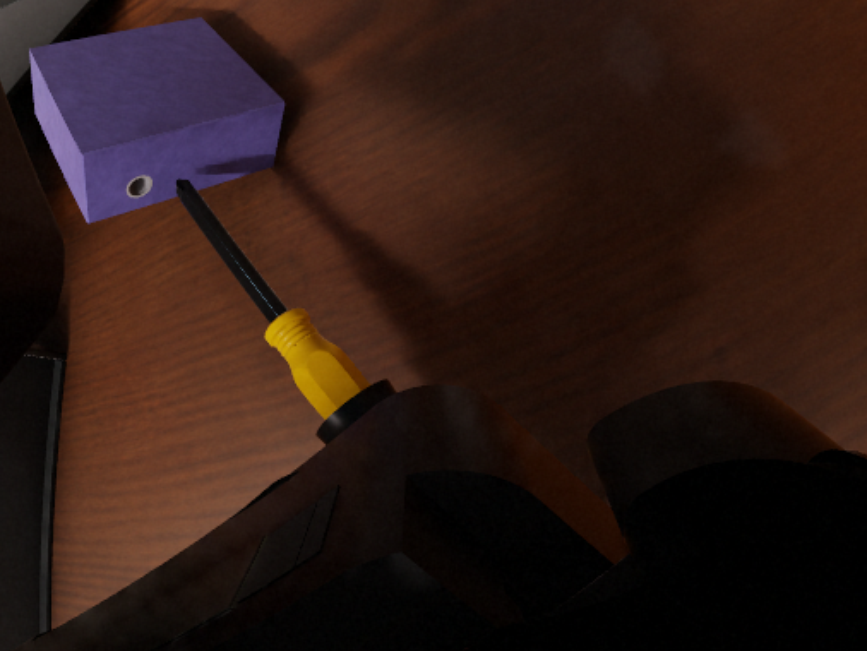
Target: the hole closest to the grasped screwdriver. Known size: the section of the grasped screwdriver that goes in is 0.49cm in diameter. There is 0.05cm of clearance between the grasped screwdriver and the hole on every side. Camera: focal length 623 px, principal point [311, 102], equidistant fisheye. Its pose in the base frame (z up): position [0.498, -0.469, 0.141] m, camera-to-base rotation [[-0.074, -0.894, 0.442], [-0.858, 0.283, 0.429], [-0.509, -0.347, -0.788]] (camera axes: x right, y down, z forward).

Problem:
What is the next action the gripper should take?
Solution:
Tilt the grasped screwdriver's rear end 2.0° toward the viewer, pivoting on its leading end. Shift the grasped screwdriver 9.0 mm to the left and 2.0 mm toward the viewer. Then guide it straight in.
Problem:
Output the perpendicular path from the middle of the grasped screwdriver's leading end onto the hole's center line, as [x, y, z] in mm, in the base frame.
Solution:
[-4.3, 5.8, 5.7]
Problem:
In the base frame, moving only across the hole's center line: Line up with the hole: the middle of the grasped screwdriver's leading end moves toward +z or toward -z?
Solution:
+z
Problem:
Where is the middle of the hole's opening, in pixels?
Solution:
[139, 186]
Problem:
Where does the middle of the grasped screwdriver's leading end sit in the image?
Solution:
[178, 180]
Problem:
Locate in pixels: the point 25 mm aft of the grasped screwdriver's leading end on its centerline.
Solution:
[229, 250]
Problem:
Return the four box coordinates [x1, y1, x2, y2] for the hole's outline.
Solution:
[128, 177, 150, 195]
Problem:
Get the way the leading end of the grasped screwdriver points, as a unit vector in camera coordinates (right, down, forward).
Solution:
[-0.59, -0.57, 0.58]
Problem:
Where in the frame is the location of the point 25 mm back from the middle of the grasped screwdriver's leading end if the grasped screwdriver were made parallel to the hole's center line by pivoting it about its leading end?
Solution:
[227, 249]
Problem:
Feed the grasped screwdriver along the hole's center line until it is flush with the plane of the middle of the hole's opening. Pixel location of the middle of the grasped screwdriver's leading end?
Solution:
[171, 171]
